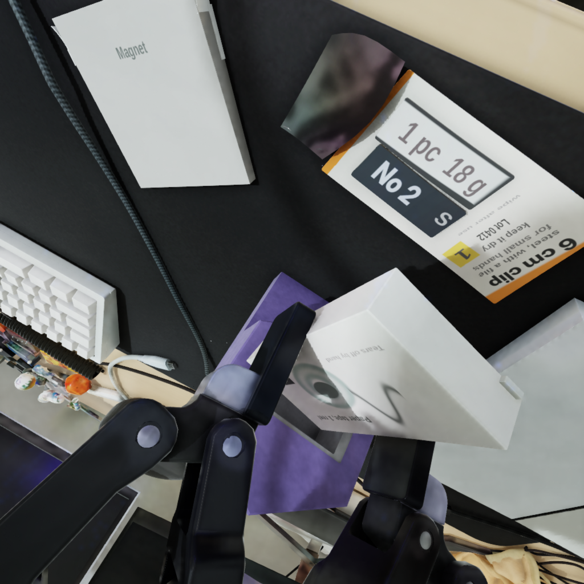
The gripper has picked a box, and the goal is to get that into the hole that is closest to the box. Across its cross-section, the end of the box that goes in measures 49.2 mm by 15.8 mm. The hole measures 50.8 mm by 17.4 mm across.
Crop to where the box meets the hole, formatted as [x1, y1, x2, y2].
[200, 240, 540, 580]
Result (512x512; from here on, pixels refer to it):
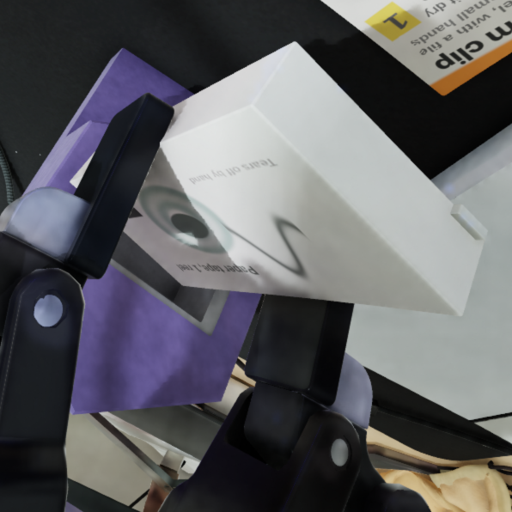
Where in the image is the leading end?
[141, 214]
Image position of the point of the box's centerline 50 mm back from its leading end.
[229, 201]
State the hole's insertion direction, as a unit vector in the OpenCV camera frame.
[-0.42, 0.31, 0.85]
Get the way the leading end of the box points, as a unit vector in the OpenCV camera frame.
[-0.41, 0.30, 0.86]
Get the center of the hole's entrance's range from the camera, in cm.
17.8 cm
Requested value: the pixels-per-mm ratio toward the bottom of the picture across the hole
3.2
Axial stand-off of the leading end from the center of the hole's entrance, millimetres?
8.0 mm
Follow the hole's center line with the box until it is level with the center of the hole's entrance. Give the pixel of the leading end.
[130, 216]
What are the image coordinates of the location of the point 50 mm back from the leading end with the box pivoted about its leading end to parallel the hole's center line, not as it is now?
[232, 198]
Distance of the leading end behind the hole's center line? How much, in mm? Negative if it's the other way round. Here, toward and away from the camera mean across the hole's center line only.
-7.5
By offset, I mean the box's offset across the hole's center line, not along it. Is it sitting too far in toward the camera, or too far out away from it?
Too far in toward the camera
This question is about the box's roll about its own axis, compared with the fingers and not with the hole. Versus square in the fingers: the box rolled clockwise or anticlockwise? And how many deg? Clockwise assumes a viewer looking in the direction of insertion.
Clockwise, 12°
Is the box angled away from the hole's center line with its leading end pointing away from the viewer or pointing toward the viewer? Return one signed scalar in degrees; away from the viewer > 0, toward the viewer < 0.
+1
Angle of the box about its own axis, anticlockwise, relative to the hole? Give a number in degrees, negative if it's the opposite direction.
-6
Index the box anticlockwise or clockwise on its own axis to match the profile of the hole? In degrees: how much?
Anticlockwise, 6°
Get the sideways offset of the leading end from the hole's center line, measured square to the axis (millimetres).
15.1 mm
